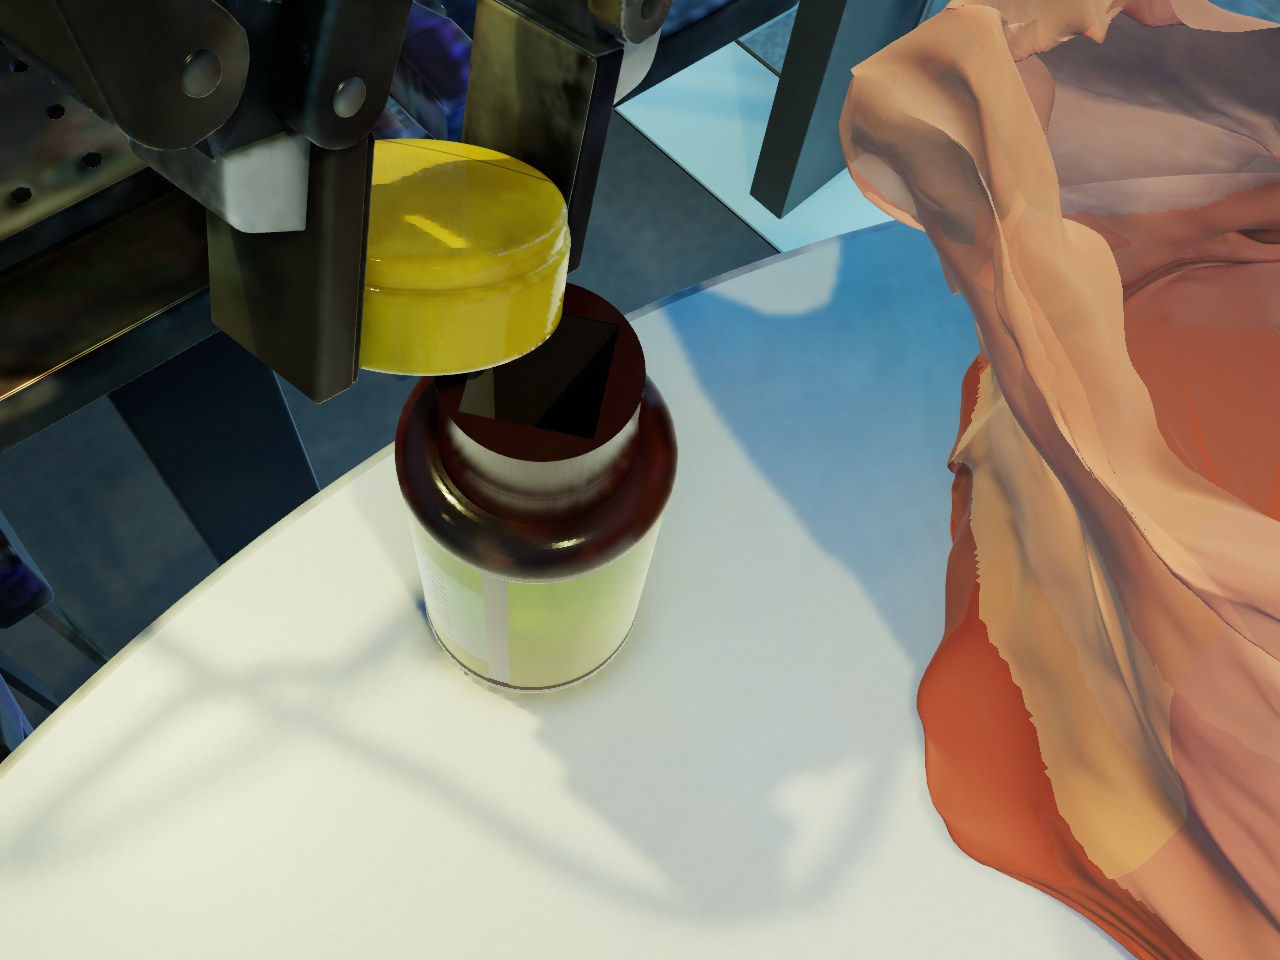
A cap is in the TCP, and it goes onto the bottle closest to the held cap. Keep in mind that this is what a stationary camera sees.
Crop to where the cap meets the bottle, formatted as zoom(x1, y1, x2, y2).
zoom(70, 0, 710, 640)
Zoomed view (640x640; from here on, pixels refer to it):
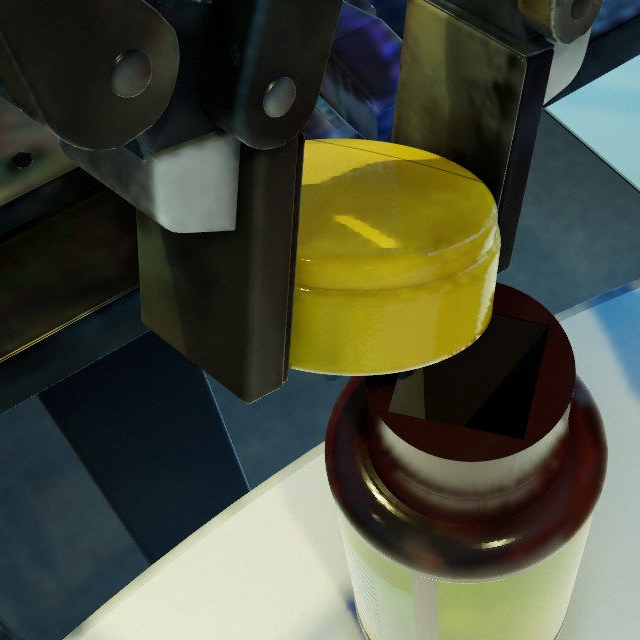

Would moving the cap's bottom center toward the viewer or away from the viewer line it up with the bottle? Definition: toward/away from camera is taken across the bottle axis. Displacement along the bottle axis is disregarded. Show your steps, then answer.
Bottom at [352, 298], bottle at [471, 367]
Gap along the axis ≈ 15.3 mm
Pushed straight on, it lands at [359, 354]
Its miss has a component of 17.1 px away from the viewer
Scale that way ≈ 5.58 px/mm
Offset = 17.1 / 5.58 = 3.1 mm
Final answer: Toward

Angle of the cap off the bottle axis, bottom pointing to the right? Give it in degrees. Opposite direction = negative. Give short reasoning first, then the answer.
Bottom at [352, 298]
10 mm back along its center line: [351, 234]
If it were straight, that would be at [347, 257]
The difference has a component of 4.7 px to the right
At about 7.44 px/mm, that's 4.7 / 7.44 = 0.6 mm
Its top leans asin(0.6 / 10) = 3° that way, so its bottom points to the left
Final answer: -3

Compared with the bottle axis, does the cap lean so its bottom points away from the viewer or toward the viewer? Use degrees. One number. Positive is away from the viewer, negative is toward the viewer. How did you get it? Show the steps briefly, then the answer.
If it were straight, the cap would be seen about 34° from end-on
It's seen about 60° from end-on
Its top leans 60 - 34 = 26° away from the viewer, so its bottom points toward the viewer
Final answer: -26

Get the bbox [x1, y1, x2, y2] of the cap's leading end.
[206, 234, 491, 375]

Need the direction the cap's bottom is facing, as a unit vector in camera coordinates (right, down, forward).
[-0.10, 0.79, 0.61]
